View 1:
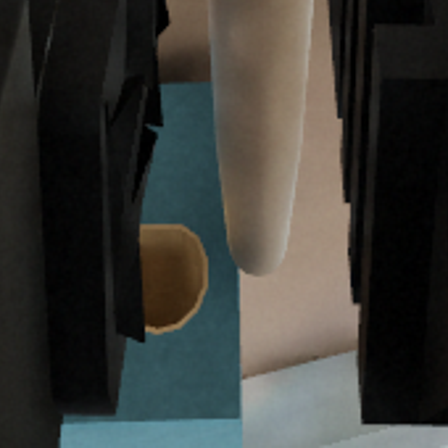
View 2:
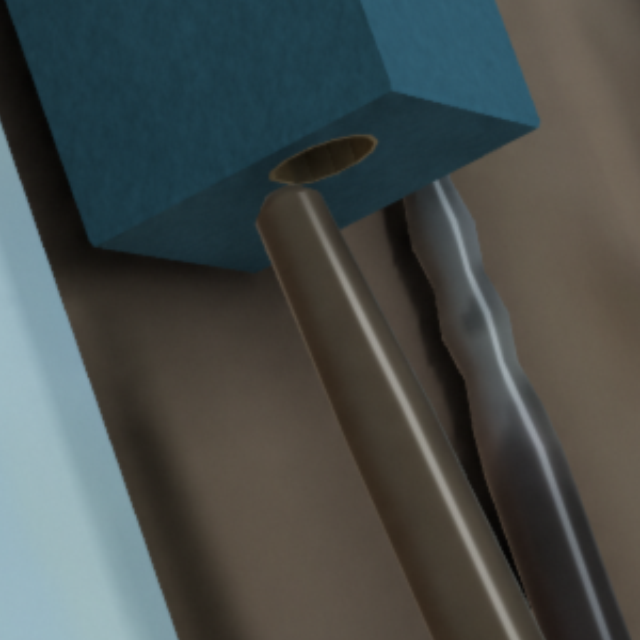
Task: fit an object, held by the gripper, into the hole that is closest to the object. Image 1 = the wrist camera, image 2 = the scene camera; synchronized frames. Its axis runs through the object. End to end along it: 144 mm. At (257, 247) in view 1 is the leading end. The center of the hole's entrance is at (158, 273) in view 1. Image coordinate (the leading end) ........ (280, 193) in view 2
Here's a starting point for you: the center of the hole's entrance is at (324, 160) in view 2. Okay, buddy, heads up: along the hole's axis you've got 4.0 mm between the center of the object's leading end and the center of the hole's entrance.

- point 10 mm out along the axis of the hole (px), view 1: (155, 215)
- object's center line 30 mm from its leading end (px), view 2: (430, 518)
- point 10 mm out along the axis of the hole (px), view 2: (363, 269)
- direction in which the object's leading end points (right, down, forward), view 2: [-0.42, -0.88, 0.23]
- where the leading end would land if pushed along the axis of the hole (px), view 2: (264, 148)
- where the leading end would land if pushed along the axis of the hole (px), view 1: (257, 269)
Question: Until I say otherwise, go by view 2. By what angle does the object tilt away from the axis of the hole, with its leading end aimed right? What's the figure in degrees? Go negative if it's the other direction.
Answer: -5
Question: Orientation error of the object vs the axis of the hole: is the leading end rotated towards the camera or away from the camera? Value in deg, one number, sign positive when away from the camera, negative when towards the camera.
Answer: 2
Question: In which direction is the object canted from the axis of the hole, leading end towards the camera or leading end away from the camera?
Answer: away
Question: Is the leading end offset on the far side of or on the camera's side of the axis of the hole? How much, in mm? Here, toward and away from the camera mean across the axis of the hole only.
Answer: camera's side, 8.7 mm
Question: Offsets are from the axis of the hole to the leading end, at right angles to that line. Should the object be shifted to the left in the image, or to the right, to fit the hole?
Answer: It should be shifted to the right.
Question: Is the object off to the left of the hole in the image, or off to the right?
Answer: It's off to the left.
